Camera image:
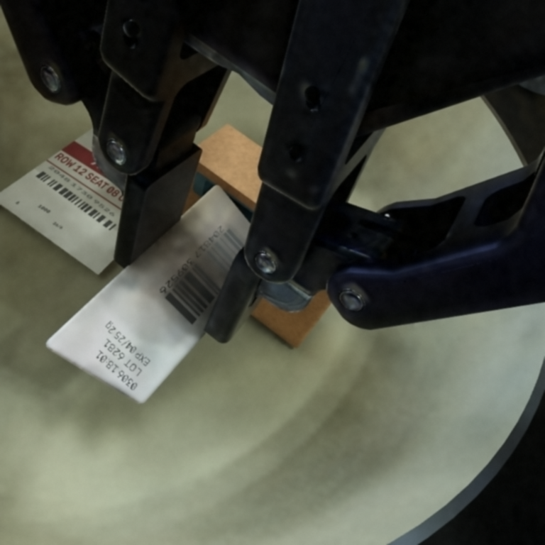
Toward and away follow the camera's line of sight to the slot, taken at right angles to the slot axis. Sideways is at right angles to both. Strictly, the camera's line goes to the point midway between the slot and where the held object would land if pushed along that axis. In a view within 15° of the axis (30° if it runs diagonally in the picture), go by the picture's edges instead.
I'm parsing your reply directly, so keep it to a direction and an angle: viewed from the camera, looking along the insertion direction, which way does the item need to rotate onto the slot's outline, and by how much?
counterclockwise 24°
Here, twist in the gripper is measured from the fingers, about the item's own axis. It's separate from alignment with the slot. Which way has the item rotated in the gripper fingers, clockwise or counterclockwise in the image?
Clockwise
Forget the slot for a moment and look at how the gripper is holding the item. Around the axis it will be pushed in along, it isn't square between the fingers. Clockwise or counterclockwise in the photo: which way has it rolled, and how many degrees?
clockwise, 21 degrees
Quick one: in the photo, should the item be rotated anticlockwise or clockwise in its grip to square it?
It should be rotated anticlockwise in its grip.
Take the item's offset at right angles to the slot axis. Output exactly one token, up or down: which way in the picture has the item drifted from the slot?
down
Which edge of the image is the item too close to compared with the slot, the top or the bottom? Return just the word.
bottom
